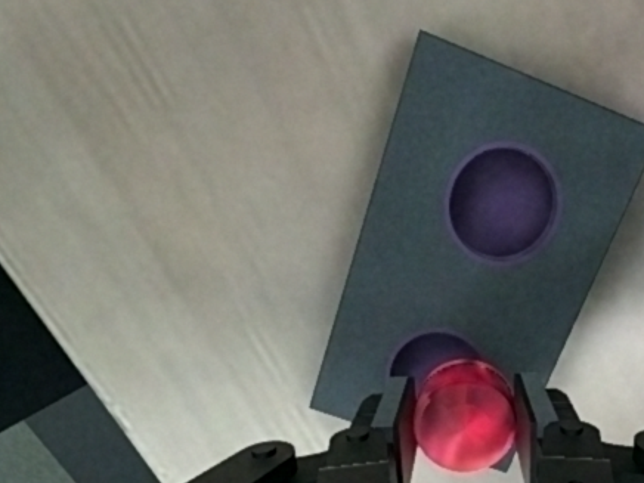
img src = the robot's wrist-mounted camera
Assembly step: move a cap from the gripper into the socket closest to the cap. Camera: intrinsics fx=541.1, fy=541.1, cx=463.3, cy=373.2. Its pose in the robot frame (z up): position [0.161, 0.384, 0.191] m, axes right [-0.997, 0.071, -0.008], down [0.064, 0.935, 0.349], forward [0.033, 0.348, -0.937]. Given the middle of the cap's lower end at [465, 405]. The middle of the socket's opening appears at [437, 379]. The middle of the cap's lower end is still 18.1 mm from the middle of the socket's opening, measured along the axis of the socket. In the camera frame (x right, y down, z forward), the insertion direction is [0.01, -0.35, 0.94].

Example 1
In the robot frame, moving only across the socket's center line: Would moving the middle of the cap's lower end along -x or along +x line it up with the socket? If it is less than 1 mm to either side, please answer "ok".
+x
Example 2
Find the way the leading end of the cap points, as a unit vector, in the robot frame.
[0.00, 0.00, -1.00]
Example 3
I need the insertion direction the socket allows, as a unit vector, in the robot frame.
[0.00, 0.00, -1.00]
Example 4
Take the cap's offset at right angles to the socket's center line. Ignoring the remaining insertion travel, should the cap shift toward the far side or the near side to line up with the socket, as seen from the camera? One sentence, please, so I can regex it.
It should shift toward the near side.
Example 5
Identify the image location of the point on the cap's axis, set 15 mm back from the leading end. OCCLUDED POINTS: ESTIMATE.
[465, 426]
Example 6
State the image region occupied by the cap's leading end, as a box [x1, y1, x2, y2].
[417, 359, 513, 448]
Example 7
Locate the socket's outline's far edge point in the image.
[434, 423]
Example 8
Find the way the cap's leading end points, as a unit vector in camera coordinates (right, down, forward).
[0.01, -0.35, 0.94]
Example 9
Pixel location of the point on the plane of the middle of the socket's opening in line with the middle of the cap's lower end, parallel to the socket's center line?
[465, 384]
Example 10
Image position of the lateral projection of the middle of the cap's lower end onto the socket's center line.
[434, 400]
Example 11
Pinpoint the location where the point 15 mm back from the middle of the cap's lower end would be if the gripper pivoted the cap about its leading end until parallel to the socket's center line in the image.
[465, 426]
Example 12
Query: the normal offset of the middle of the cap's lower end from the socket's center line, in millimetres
10 mm
